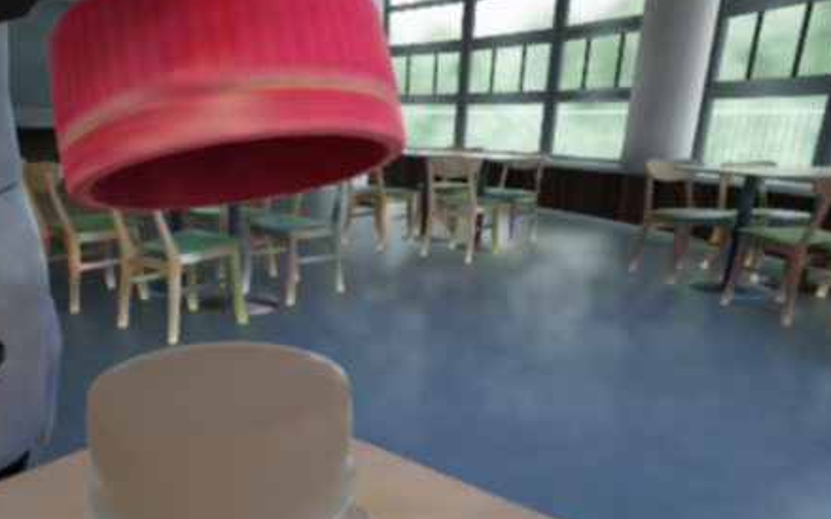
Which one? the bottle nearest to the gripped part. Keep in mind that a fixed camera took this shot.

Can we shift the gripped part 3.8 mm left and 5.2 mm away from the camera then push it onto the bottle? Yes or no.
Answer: No. Tilt the gripped part's top 8° right and 15° towards the camera, pivoting on its lower end. Then make that move, and slide it straight on.

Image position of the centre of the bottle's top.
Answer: [222, 381]

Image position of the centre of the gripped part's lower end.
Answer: [242, 177]

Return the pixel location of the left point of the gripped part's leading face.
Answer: [72, 200]

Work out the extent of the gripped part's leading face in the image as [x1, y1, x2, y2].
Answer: [68, 128, 406, 211]

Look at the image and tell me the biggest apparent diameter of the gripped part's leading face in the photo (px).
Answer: 341 px

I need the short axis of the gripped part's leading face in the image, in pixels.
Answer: 68 px

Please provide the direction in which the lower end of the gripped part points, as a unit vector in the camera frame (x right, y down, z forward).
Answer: [0.16, 0.98, 0.10]

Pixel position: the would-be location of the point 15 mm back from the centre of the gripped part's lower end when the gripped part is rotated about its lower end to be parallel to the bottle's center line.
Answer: [238, 45]

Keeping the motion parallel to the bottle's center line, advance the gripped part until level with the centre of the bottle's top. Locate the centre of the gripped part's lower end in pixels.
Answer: [249, 393]
